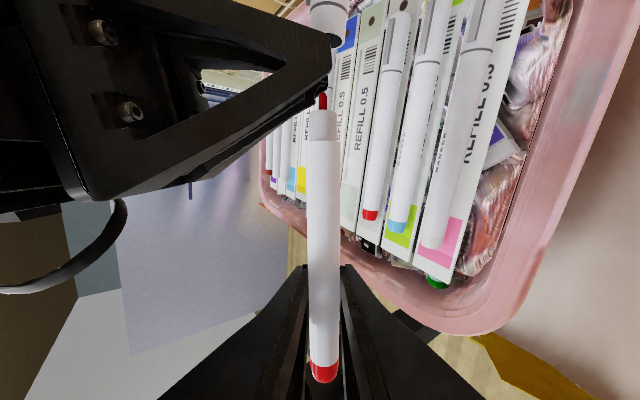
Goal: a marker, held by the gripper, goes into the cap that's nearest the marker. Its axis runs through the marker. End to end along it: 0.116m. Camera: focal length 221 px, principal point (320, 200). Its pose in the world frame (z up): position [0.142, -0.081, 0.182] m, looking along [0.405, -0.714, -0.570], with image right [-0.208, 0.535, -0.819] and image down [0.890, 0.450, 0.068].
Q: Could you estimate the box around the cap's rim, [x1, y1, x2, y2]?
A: [311, 32, 342, 48]
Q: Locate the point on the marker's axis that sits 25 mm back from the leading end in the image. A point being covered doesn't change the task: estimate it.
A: (323, 161)
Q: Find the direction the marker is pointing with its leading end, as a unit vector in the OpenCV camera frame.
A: [-0.01, -0.99, -0.15]
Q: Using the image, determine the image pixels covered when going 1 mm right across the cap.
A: 2.7
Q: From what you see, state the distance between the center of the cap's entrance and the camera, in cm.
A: 10.2 cm
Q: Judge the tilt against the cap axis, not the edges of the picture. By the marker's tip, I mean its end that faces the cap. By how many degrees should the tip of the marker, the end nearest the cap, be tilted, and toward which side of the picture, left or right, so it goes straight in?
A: 5° to the right
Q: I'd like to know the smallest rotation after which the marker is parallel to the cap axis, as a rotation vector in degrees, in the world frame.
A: [1, -2, -5]
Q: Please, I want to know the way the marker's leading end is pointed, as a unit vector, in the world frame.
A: [-0.94, -0.35, 0.02]
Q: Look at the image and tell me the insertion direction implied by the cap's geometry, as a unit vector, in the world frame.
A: [-0.96, -0.26, -0.02]
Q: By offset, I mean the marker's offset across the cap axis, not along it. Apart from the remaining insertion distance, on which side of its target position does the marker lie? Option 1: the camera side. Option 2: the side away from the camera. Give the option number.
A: 1
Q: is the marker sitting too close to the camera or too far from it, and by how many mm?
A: too close to the camera, 6.1 mm
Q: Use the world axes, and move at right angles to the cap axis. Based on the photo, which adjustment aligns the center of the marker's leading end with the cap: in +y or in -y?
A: -y
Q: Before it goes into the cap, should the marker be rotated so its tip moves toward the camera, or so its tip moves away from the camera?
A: It should be rotated so its tip moves toward the camera.
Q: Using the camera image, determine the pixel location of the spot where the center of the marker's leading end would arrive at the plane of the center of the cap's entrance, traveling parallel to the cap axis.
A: (327, 32)
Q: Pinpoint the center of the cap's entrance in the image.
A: (326, 41)
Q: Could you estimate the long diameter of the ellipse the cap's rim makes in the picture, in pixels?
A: 31 px
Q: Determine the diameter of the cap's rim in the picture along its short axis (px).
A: 16 px
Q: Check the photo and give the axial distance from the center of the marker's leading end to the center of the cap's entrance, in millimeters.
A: 19.4 mm
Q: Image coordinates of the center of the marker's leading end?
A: (322, 92)
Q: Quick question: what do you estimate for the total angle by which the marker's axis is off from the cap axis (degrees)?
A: 6 deg
